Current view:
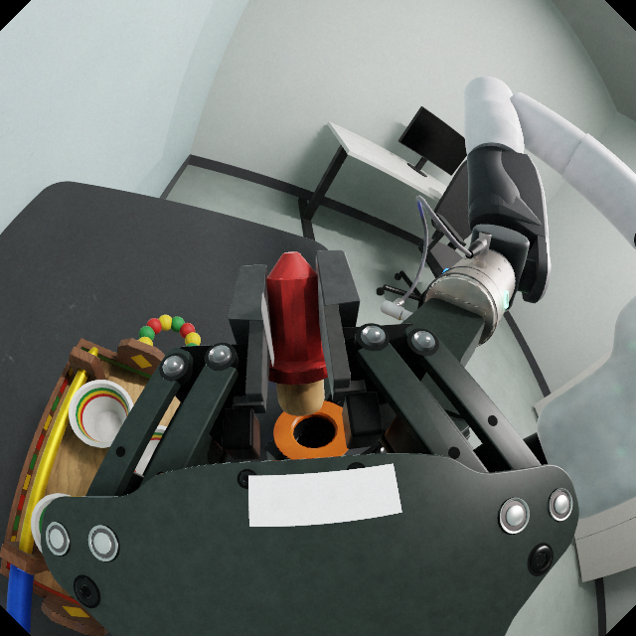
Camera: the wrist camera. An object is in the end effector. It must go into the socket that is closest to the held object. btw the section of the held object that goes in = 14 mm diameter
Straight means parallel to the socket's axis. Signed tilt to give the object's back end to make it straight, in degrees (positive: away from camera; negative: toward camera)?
-15°
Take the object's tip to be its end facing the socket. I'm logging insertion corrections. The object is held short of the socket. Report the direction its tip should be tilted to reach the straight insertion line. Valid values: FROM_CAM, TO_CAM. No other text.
FROM_CAM
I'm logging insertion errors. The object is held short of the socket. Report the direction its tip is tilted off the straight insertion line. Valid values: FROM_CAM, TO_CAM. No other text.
TO_CAM
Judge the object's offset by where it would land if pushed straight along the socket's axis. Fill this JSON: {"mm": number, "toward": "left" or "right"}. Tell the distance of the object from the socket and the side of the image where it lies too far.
{"mm": 3.1, "toward": "left"}
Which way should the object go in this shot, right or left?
It should go right.
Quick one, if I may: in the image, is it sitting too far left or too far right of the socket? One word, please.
left
